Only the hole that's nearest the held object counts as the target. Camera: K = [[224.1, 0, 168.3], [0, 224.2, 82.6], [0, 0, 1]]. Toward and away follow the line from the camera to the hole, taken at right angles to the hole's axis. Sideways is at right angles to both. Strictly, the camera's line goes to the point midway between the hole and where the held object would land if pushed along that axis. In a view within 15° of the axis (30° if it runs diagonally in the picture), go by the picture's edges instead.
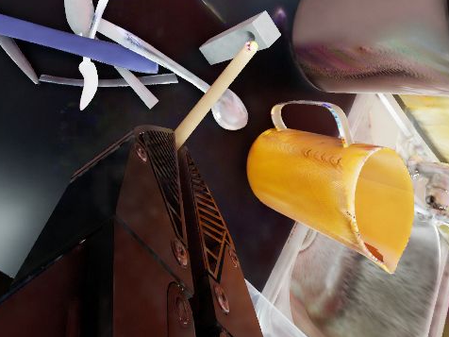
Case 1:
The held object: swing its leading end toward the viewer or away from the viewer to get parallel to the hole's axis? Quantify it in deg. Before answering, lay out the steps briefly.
If it were straight, the held object would be seen about 49° from end-on
It's seen about 38° from end-on
Its tail end leans 49 - 38 = 11° toward the viewer, so its leading end points away from the viewer
Final answer: toward, 11°
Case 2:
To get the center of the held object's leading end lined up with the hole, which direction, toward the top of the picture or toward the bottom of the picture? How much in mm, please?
up, 6.4 mm
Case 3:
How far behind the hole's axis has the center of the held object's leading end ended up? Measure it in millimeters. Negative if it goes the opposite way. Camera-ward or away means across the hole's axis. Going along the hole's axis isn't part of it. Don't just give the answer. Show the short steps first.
Leading end at [253, 44], hole at [248, 36]
Gap along the axis ≈ 3.7 mm
Pushed straight in, it lands at [256, 41]
Its miss has a component of 2.3 px toward the viewer
Scale that way ≈ 0.96 px/mm
Offset = 2.3 / 0.96 = 2.4 mm
Final answer: -2.4
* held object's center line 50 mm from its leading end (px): [220, 85]
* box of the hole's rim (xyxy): [242, 30, 255, 42]
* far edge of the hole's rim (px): [245, 40]
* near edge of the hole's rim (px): [252, 33]
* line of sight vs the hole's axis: 48°
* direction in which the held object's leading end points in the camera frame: [0.61, -0.60, 0.51]
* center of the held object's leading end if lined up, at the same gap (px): [246, 39]
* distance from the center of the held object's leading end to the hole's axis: 6.8 mm
